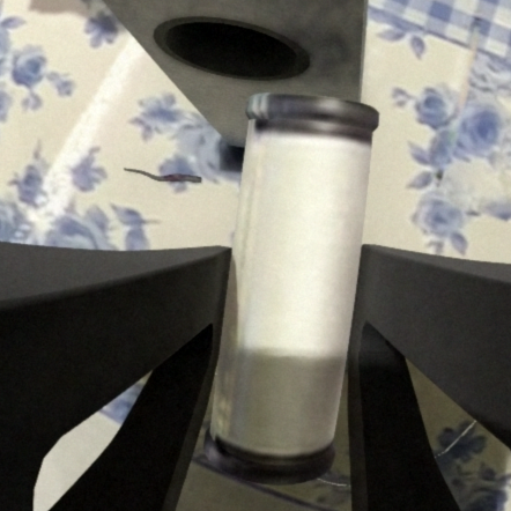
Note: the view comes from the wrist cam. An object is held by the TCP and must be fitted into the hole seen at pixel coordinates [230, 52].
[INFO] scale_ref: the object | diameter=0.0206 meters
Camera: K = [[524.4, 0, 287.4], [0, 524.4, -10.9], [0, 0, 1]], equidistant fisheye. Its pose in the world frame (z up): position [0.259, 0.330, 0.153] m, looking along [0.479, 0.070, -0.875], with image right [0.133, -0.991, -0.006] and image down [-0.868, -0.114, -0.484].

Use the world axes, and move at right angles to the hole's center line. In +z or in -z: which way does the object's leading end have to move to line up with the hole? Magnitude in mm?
+z, 1.9 mm
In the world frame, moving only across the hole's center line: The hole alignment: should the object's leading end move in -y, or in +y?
+y
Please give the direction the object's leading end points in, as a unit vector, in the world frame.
[0.99, 0.01, 0.15]
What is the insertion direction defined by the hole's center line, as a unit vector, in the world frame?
[1.00, 0.00, 0.00]
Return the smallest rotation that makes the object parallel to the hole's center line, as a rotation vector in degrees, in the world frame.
[0, 9, -1]
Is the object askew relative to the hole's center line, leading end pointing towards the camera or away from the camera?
towards
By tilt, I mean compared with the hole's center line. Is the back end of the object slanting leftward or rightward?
It slants rightward.
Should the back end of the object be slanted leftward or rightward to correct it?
It should be slanted leftward.
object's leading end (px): [313, 104]
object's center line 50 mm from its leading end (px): [275, 408]
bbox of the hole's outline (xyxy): [164, 22, 298, 77]
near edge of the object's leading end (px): [321, 95]
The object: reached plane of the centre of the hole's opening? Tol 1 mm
no
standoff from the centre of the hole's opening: 6.2 mm
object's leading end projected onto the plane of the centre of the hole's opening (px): [318, 67]
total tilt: 9°
